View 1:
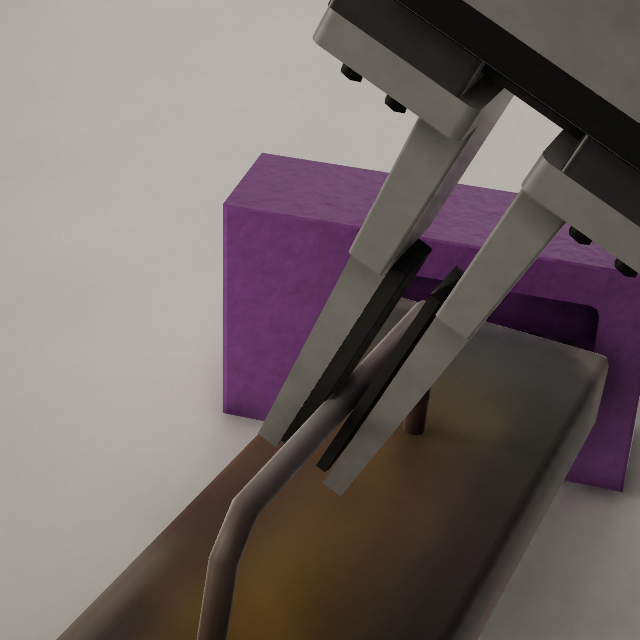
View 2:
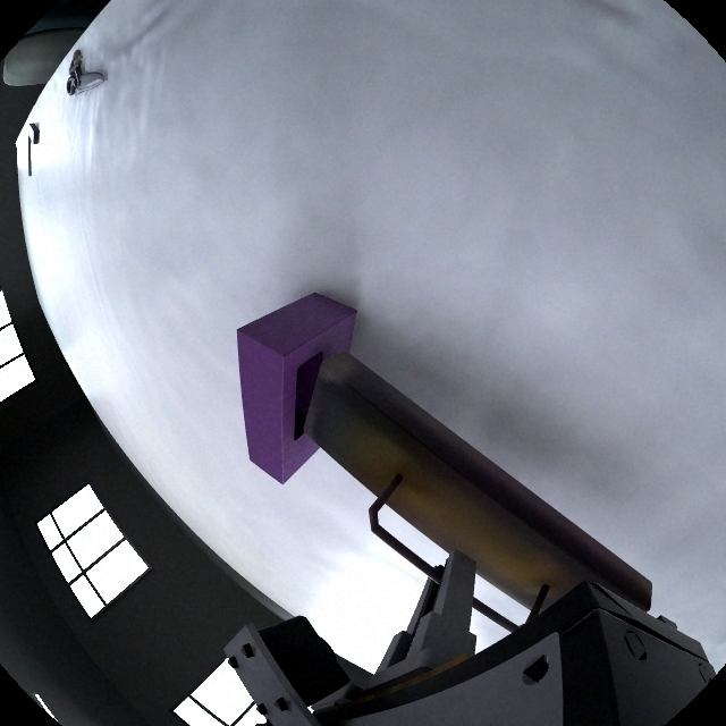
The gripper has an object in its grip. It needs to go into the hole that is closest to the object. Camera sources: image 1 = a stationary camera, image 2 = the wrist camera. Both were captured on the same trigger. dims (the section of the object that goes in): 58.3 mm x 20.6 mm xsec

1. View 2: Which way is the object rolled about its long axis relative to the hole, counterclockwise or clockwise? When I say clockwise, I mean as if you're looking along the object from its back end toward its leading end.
Clockwise

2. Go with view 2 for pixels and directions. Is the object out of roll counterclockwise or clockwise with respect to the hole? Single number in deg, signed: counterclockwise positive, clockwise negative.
-3

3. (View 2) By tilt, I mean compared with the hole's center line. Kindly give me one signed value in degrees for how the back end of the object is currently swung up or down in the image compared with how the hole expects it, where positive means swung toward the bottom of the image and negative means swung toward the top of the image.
+10°

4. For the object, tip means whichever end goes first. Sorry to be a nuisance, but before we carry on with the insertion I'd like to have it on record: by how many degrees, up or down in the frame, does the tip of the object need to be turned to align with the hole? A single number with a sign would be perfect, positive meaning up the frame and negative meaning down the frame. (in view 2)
-10°

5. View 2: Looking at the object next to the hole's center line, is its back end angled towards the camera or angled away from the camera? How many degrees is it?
0°

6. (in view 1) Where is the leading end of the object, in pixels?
[493, 357]

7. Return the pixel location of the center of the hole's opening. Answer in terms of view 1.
[477, 325]

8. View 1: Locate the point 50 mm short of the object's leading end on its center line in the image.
[431, 440]

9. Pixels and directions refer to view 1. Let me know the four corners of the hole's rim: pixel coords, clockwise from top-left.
[365, 266], [600, 307], [588, 383], [361, 342]

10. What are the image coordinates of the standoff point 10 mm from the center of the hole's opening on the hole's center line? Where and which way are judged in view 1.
[469, 345]

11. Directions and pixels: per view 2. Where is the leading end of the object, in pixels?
[321, 392]

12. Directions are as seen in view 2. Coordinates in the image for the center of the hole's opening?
[307, 399]

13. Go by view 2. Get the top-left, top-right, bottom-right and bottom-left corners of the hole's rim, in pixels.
[297, 367], [323, 349], [315, 422], [293, 442]

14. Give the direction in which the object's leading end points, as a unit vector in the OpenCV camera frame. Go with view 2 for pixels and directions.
[-0.75, -0.56, 0.35]

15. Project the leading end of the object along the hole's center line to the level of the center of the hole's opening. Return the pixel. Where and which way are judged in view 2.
[313, 387]

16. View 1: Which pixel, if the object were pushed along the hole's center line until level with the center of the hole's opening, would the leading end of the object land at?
[498, 344]

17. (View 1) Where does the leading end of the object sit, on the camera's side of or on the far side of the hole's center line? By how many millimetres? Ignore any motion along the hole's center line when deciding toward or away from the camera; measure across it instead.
Far side, 3 mm
